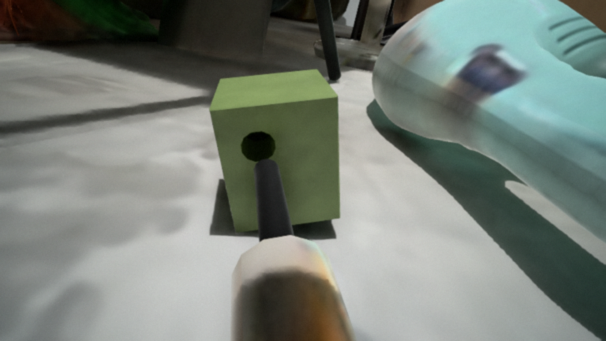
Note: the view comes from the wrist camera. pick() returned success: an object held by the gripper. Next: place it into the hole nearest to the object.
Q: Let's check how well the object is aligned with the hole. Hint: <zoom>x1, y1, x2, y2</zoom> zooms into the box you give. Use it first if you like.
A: <zoom>210, 100, 340, 230</zoom>
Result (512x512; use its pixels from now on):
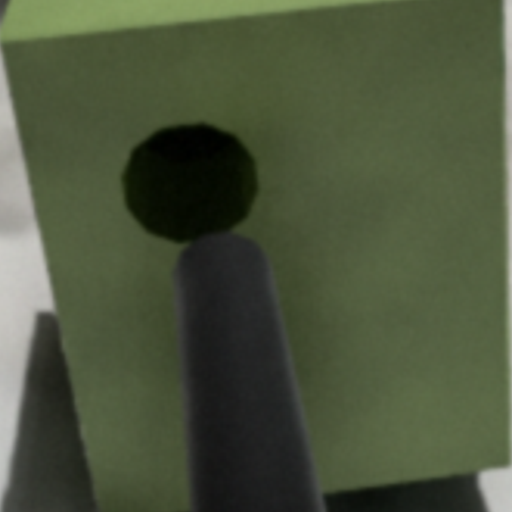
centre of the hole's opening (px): [190, 184]
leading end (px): [222, 269]
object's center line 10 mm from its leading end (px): [226, 344]
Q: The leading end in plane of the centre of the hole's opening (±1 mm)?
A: no
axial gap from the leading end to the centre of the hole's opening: 6.3 mm
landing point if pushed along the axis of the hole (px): [219, 229]
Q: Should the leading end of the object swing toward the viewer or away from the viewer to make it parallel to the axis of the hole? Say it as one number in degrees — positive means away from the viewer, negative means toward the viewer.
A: 0
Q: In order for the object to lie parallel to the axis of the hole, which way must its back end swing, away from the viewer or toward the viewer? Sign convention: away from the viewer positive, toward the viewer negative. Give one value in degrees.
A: 0
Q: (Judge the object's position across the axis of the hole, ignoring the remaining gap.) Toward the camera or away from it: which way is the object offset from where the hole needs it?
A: Away
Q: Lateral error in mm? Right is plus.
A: 1.9 mm
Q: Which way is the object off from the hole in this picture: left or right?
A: right
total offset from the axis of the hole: 4.2 mm
